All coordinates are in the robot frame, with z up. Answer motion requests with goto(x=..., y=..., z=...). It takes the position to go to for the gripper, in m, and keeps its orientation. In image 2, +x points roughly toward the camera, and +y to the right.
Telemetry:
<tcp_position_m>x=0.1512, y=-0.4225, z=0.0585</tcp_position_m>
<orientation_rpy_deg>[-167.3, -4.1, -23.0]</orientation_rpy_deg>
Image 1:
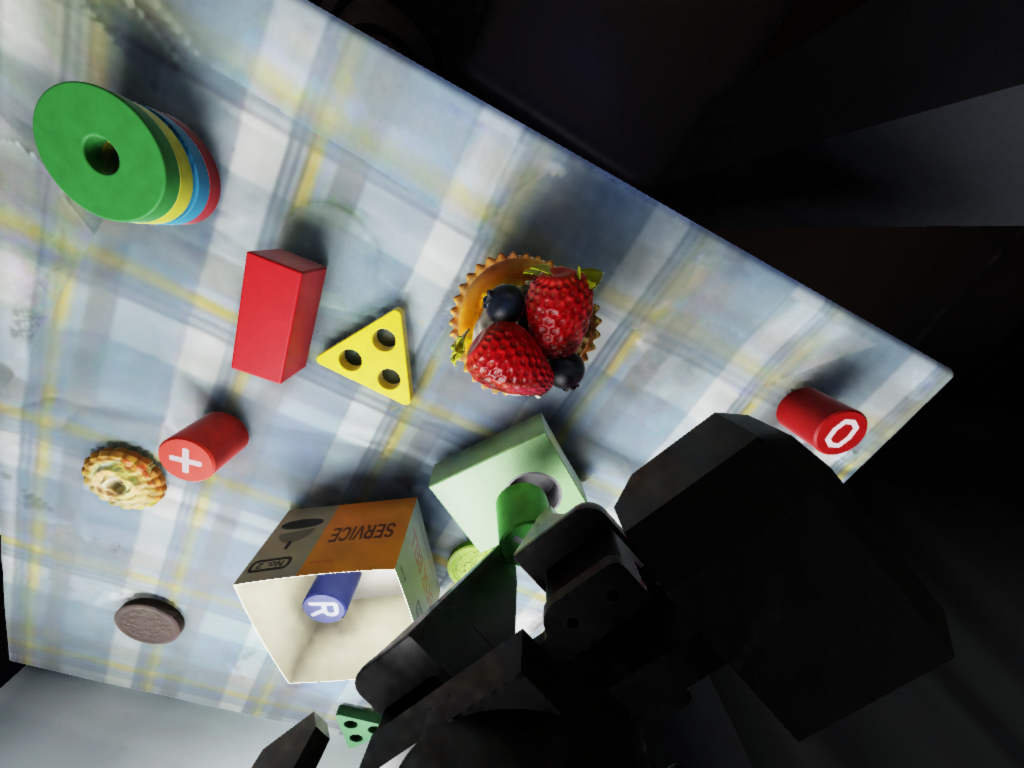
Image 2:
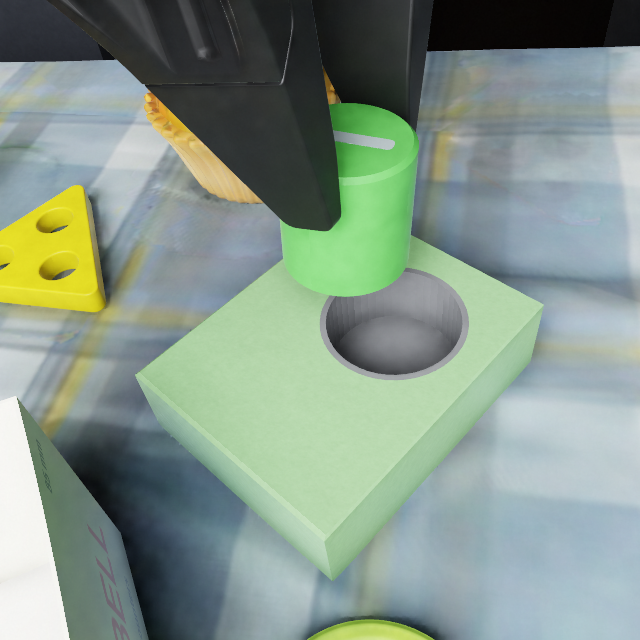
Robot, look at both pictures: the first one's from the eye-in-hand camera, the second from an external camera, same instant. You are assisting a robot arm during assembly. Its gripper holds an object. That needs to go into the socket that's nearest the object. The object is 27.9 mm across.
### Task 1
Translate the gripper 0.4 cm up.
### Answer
goto(x=0.1512, y=-0.4225, z=0.0625)
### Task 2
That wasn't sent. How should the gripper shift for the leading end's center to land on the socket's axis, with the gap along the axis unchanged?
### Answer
goto(x=0.1559, y=-0.4117, z=0.0585)
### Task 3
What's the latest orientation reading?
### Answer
[-167.3, -4.1, -23.0]
